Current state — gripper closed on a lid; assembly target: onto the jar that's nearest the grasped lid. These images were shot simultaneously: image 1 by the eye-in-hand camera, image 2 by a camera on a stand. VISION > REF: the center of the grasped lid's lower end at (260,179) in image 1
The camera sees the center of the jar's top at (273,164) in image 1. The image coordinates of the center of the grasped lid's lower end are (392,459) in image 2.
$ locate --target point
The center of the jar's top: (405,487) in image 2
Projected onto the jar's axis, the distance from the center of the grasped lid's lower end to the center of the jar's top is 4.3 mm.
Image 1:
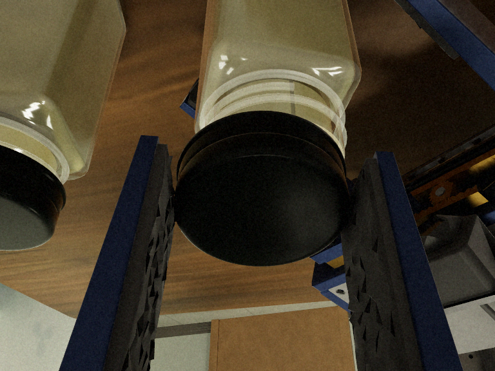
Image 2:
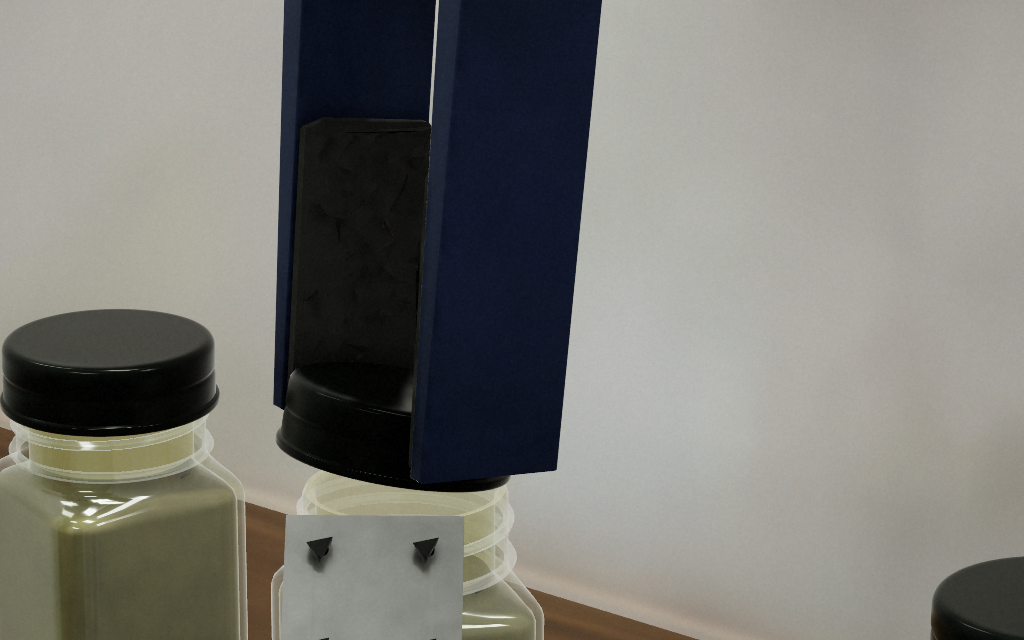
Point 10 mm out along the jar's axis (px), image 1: (274,198)
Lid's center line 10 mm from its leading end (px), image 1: (261,209)
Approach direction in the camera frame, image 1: [0.01, -0.83, 0.56]
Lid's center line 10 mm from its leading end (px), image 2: (402,404)
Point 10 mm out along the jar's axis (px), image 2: (404,433)
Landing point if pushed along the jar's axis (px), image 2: (392,483)
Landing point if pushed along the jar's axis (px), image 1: (260,165)
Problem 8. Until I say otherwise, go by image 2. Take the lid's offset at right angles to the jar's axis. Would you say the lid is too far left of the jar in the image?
Yes
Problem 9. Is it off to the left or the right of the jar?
left
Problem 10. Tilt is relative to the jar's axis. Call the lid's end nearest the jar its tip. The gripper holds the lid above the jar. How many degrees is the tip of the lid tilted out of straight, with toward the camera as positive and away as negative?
+6°
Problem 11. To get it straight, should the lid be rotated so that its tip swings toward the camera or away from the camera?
Away from the camera
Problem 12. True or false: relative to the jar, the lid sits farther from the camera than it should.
True
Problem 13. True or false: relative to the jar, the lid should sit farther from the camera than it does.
False
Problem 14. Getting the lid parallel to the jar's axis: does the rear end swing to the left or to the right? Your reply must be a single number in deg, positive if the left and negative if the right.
10
